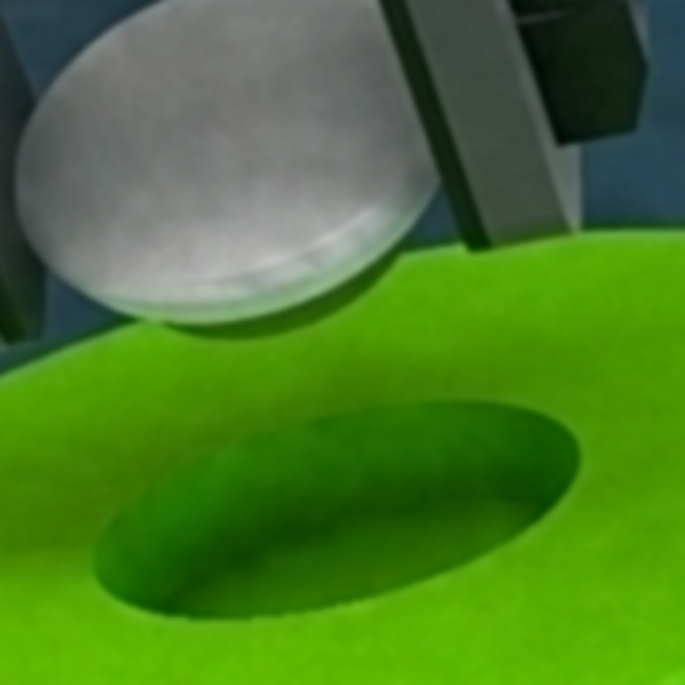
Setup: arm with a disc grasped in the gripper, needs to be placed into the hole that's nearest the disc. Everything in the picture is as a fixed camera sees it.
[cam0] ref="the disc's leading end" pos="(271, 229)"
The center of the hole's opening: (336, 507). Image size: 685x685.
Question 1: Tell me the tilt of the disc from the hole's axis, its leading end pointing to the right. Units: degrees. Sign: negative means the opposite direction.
5
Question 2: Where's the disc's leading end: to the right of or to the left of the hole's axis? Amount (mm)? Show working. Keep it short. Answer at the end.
Leading end at (271, 229), hole at (336, 507)
Gap along the axis ≈ 19.5 mm
Pushed straight in, it lands at (341, 509)
Its miss has a component of 4.7 px to the right
Scale that way ≈ 15.79 px/mm
Offset = 4.7 / 15.79 = 0.3 mm
Answer: Right, 0.3 mm
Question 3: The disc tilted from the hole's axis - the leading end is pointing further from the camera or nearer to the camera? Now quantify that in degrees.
Further, 22°
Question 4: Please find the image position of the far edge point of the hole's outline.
(314, 418)
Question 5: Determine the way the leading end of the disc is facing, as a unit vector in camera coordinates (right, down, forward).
[0.24, 0.68, 0.69]
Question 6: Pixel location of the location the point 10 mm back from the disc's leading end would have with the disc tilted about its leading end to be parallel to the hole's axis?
(233, 83)
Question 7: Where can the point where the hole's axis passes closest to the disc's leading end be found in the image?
(265, 227)
